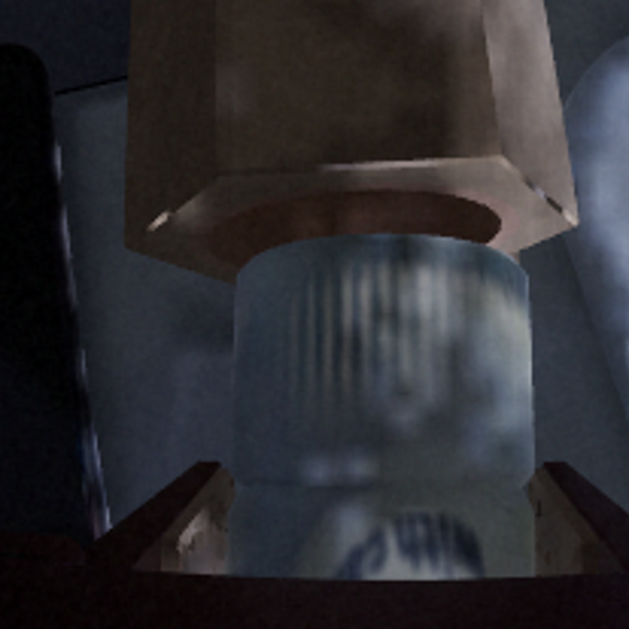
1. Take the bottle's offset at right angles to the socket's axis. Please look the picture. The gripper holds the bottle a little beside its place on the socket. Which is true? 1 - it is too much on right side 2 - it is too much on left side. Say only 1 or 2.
1

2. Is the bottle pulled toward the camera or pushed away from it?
pulled

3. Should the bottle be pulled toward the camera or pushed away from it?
pushed

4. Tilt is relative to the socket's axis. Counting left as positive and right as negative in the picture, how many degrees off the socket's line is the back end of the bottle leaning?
4°

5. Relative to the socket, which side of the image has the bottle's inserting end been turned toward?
Right

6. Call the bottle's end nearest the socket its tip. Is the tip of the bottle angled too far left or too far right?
Too far right
